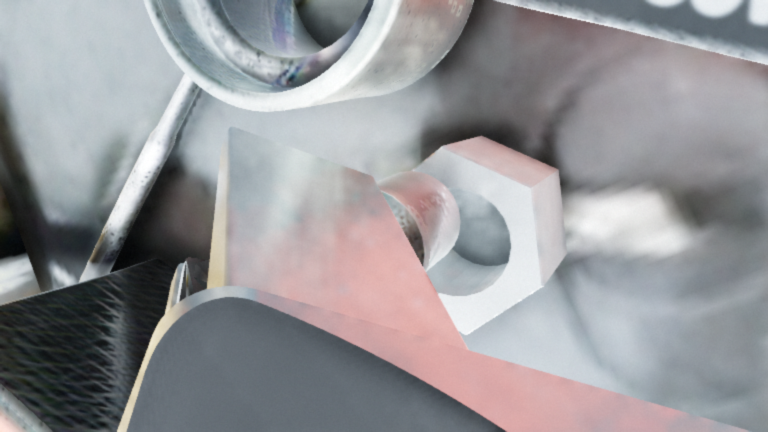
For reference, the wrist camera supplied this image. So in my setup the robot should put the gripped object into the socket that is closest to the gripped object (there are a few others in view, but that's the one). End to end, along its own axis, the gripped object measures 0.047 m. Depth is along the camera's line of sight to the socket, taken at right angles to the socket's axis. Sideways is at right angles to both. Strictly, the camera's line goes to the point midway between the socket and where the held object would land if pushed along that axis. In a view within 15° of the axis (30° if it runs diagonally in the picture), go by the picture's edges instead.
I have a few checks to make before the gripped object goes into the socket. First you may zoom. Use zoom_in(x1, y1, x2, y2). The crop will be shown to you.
zoom_in(250, 30, 590, 370)
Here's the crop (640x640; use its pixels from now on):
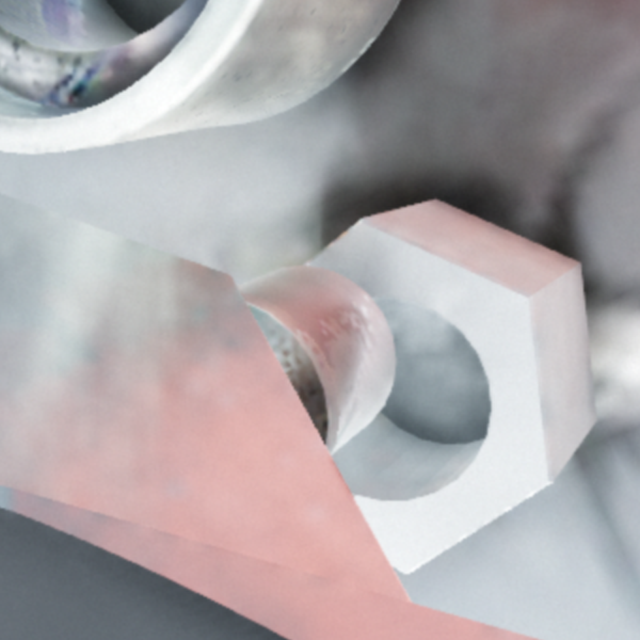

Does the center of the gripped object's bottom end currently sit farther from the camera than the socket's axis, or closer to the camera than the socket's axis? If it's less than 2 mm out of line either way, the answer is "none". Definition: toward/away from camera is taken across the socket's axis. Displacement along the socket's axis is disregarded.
none

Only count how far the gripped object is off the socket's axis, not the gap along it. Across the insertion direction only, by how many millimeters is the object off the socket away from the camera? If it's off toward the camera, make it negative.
+0.9 mm

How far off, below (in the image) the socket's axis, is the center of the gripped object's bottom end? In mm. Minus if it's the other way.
-8.4

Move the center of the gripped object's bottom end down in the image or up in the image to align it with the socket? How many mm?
Down, 8.4 mm

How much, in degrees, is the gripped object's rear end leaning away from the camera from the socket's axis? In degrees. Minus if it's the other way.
2

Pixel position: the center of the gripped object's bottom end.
(306, 355)

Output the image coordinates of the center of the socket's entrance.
(383, 400)

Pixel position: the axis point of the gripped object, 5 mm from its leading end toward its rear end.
(288, 365)

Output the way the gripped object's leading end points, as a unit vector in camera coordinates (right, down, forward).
[0.40, -0.20, 0.90]

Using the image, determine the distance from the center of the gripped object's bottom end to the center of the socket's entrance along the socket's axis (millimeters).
10.7 mm

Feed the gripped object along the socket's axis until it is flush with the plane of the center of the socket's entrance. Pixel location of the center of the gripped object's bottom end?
(339, 339)

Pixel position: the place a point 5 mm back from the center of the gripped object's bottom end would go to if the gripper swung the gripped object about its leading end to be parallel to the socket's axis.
(289, 363)
